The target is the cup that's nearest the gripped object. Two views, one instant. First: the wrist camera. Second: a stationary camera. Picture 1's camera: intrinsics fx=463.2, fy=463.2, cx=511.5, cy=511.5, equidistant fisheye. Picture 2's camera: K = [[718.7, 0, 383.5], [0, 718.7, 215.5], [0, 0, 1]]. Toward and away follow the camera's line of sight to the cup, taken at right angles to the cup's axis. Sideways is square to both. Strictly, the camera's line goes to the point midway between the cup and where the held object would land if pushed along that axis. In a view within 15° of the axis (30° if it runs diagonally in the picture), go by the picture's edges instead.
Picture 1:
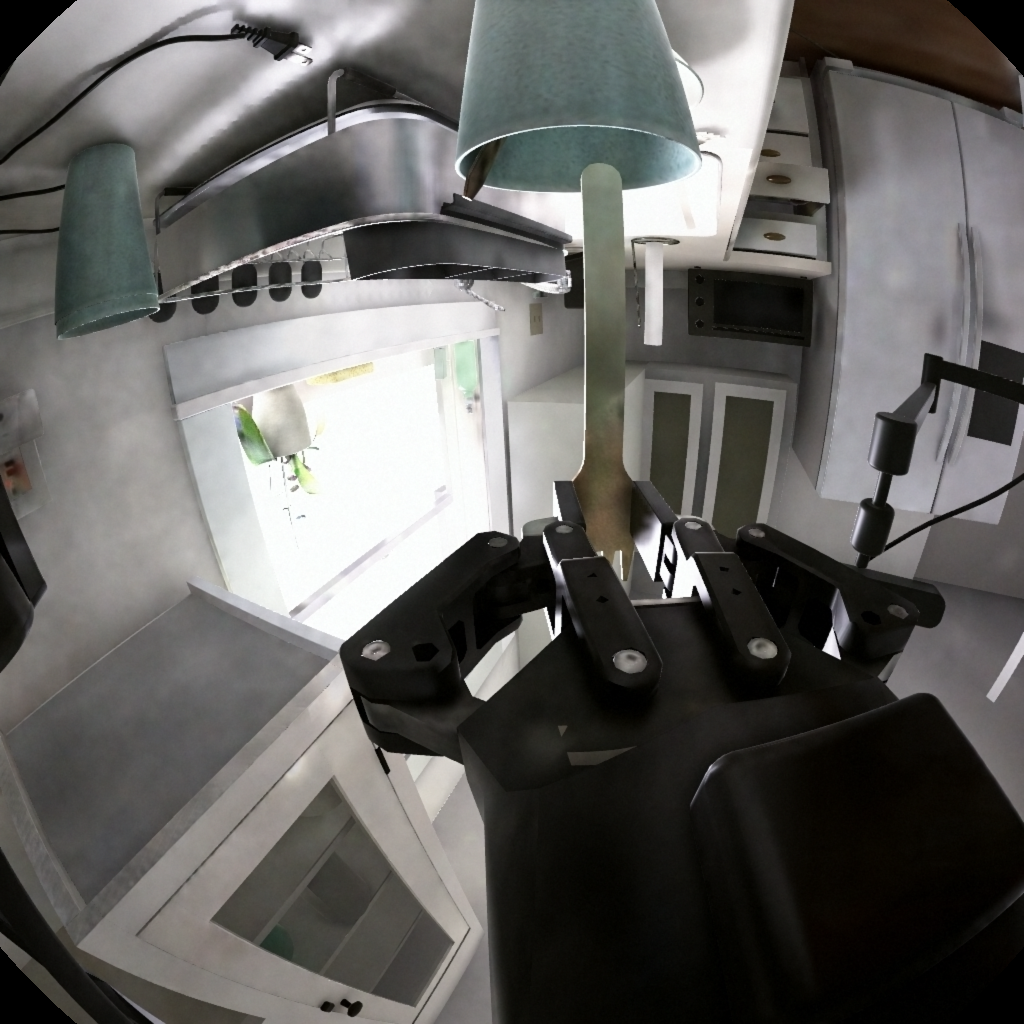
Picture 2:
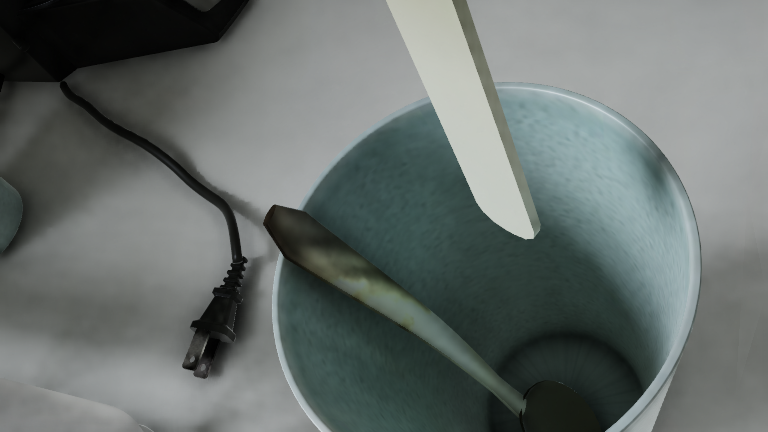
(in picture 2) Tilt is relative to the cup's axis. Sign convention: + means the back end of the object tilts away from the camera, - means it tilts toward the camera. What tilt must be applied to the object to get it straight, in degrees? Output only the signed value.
-3
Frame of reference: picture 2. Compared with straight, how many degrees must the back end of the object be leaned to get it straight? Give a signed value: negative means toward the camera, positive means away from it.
-3°
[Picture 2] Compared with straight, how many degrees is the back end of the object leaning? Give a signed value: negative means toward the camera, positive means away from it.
+3°
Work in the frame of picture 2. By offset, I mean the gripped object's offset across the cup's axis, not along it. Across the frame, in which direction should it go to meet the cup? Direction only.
left
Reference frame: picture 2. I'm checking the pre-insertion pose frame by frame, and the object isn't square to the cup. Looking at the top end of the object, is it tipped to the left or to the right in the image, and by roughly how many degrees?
To the right, about 3°
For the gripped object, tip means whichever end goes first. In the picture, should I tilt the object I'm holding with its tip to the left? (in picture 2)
No
